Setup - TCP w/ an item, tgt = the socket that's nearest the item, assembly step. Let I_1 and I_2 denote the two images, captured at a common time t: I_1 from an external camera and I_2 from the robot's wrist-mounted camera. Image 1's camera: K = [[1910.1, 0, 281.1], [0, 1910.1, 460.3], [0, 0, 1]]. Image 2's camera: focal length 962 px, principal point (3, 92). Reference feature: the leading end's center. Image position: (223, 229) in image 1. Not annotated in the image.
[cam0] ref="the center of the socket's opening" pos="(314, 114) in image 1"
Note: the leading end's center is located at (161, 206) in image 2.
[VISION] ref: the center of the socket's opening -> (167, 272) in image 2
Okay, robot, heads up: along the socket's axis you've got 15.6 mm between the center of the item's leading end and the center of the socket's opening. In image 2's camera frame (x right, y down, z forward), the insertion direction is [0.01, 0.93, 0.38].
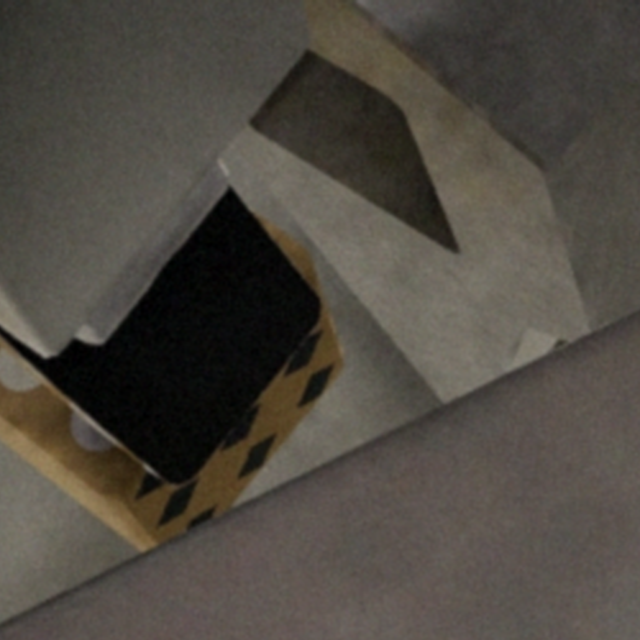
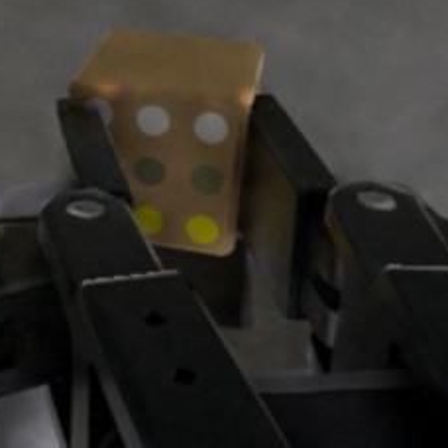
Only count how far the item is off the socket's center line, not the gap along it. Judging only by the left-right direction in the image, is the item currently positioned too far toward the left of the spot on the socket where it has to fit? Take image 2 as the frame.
Yes

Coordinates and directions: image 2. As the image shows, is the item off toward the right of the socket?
No

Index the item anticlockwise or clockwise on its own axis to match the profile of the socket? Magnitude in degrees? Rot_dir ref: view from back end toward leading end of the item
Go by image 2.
Anticlockwise, 8.3 degrees

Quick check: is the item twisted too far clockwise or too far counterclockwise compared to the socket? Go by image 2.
clockwise

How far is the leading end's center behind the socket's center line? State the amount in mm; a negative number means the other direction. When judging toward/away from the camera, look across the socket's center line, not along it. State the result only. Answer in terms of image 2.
-2.3

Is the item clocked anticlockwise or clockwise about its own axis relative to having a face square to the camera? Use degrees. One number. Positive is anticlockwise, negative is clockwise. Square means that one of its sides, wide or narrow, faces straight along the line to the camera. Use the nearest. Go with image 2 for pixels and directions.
-9.2

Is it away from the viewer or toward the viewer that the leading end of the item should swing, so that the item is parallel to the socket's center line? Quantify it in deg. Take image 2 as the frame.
Toward, 1.3 degrees

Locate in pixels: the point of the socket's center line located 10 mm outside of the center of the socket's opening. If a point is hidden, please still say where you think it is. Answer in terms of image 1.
(252, 189)

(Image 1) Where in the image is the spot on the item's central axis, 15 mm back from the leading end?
(125, 344)

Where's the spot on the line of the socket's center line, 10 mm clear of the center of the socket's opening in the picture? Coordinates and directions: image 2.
(170, 227)

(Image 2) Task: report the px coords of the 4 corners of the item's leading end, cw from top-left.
(104, 160), (250, 182), (231, 261), (64, 232)

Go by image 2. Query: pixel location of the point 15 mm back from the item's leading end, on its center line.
(166, 133)

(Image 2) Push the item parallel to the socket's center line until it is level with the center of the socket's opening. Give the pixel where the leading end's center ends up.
(157, 278)

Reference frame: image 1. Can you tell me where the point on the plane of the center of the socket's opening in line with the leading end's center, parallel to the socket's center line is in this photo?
(321, 110)

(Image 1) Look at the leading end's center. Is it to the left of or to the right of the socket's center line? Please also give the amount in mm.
Right, 0.3 mm

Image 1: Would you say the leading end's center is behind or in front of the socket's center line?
In front

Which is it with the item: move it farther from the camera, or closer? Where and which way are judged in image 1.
Move it farther from the camera, 2.9 mm.
